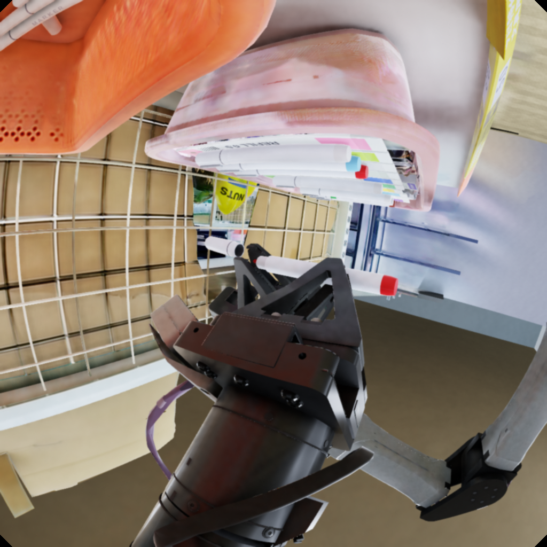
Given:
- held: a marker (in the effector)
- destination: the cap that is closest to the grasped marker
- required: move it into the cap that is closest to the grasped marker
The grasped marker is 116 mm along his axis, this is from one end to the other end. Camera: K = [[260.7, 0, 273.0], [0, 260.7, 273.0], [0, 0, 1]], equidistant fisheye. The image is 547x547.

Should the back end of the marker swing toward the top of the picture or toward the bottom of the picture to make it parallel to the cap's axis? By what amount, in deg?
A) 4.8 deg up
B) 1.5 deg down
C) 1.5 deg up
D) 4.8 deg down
D

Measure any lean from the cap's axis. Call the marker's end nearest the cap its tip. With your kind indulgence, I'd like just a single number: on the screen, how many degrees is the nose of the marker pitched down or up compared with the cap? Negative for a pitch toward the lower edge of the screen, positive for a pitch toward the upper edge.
-4.8°

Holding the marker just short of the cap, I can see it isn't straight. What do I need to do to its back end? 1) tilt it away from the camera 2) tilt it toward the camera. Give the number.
1

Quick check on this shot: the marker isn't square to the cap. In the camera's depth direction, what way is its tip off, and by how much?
Away from the camera, 3.8°

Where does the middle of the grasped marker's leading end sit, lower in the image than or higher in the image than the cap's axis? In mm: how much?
Lower, 5.2 mm

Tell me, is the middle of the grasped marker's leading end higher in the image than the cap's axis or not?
No

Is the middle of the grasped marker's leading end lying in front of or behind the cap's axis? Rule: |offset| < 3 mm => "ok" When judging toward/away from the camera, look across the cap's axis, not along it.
ok
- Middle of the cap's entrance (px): (239,250)
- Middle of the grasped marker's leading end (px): (253,261)
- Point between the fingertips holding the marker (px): (336,272)
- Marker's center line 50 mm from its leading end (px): (304,270)
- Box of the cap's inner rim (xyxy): [234, 244, 243, 256]
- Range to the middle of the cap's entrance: 23.1 cm
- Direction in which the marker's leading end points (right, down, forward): [-0.78, -0.16, 0.61]
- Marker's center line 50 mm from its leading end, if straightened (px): (305,276)
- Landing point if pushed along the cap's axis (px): (236,255)
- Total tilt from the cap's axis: 6.1 deg
